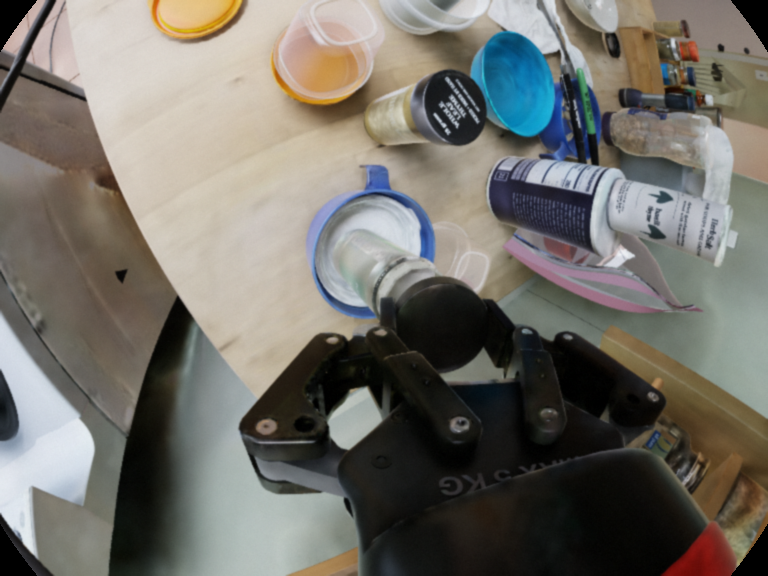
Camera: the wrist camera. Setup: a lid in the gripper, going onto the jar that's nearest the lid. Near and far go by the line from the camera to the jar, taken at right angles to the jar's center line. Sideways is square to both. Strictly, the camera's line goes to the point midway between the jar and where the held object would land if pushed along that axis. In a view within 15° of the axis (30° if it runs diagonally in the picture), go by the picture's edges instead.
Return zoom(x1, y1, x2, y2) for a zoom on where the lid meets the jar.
zoom(330, 200, 520, 390)
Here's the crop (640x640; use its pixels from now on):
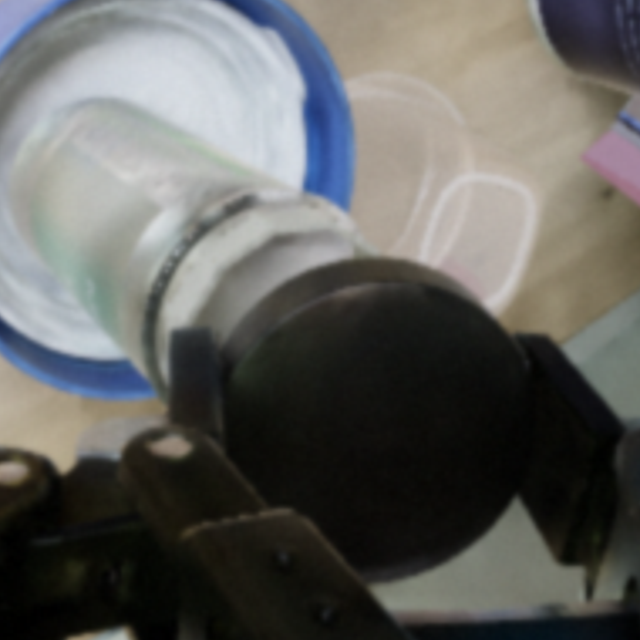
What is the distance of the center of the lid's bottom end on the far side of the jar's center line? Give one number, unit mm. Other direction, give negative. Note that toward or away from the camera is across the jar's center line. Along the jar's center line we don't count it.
-0.3
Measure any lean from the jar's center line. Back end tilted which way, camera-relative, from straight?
Toward the camera.
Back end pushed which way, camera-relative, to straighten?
Away from the camera.
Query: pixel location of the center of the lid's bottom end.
(364, 410)
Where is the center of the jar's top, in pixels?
(292, 339)
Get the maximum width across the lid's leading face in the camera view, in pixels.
317 px
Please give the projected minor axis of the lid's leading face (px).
284 px
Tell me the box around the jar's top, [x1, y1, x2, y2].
[180, 221, 394, 449]
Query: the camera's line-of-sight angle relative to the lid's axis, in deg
26.8°
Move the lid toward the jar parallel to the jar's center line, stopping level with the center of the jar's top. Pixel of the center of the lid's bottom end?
(284, 347)
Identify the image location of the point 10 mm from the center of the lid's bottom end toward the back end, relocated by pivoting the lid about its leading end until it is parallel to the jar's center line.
(401, 440)
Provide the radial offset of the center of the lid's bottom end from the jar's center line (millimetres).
1.9 mm
